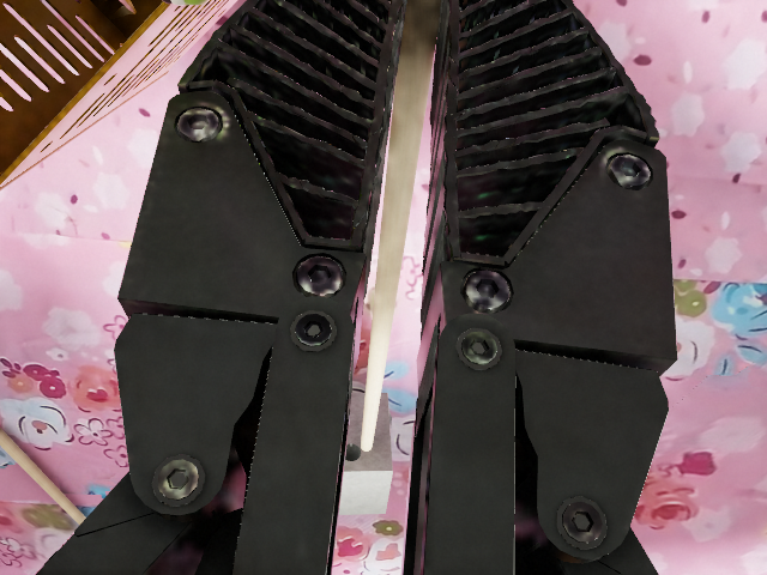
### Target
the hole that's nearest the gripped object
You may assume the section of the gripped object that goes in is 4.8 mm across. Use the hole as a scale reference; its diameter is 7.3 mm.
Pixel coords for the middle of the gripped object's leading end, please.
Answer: [366, 447]
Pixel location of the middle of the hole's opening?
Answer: [351, 452]
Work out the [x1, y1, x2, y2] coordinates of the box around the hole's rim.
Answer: [341, 443, 360, 461]
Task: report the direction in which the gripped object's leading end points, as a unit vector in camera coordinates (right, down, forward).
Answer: [-0.07, 0.58, 0.81]
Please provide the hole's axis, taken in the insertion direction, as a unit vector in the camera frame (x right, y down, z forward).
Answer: [-0.07, 0.63, 0.77]
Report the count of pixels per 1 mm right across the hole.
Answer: 2.6
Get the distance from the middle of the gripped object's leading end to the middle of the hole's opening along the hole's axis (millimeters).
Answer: 1.6
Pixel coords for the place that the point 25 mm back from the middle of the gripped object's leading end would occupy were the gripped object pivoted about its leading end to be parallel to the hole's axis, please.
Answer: [369, 415]
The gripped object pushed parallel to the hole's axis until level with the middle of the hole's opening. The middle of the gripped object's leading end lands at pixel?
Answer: [366, 449]
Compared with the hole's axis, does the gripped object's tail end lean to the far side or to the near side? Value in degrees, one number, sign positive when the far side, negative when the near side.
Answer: -4
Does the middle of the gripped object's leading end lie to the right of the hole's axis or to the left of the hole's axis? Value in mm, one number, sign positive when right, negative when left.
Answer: 5.5
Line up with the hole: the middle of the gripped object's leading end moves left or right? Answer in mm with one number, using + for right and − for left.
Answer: -5.5
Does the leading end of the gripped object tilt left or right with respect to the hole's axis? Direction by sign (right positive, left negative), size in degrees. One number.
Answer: 0
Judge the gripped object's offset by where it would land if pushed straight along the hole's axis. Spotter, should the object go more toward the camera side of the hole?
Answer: Yes
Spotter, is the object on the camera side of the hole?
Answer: No
